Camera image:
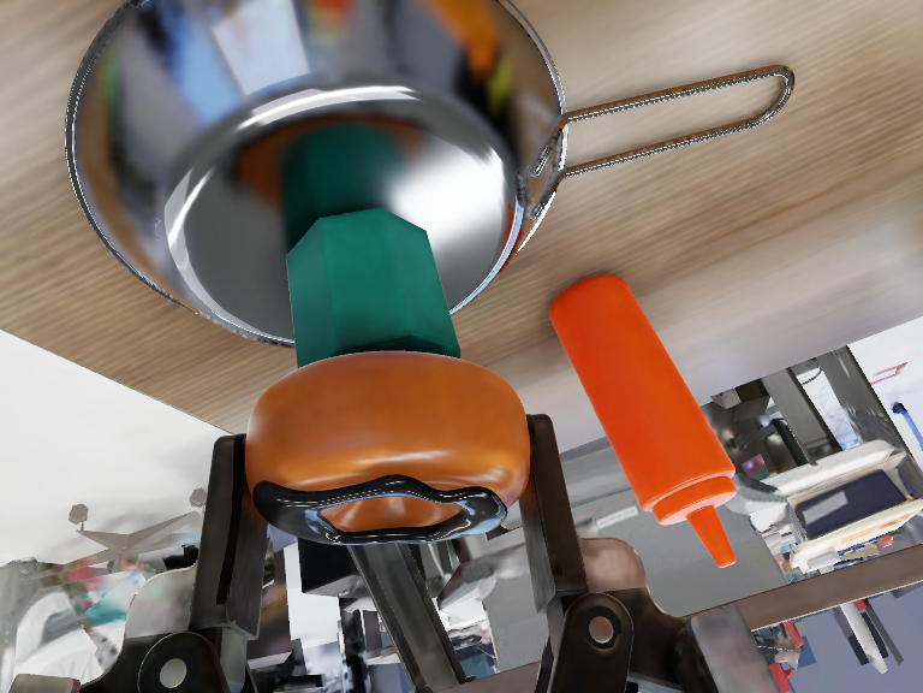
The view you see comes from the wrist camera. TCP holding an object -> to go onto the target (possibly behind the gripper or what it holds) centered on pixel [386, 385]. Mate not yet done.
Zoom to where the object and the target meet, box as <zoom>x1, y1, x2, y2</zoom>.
<zoom>220, 150, 620, 550</zoom>
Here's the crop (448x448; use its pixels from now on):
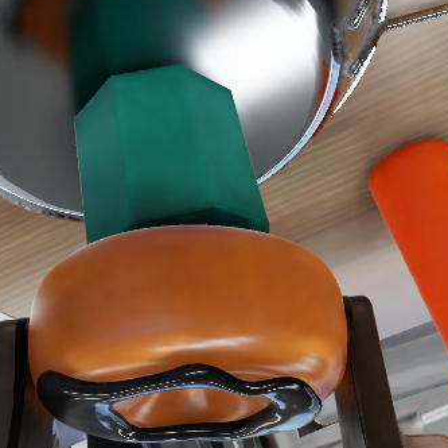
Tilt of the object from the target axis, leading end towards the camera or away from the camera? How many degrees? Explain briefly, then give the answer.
Leading end at (189, 285)
20 mm back along its center line: (192, 378)
If it were straight, that would be at (207, 376)
The difference has a component of 0.4 px away from the camera
At about 1.85 px/mm, that's 0.4 / 1.85 = 0.2 mm
Its rear end leans asin(0.2 / 20) = 1° that way, so its leading end points towards the camera
=> 1° towards
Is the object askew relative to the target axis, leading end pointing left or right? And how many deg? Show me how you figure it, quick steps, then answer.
Leading end at (189, 285)
20 mm back along its center line: (192, 378)
If it were straight, that would be at (207, 376)
The difference has a component of 14.8 px left
At about 5.24 px/mm, that's 14.8 / 5.24 = 2.8 mm
Its rear end leans asin(2.8 / 20) = 8° that way, so its leading end points right
=> 8° right
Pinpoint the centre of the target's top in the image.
(186, 263)
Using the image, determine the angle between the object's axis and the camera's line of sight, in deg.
63
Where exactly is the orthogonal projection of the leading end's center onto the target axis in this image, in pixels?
(190, 285)
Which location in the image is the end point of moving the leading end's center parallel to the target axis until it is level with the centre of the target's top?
(185, 263)
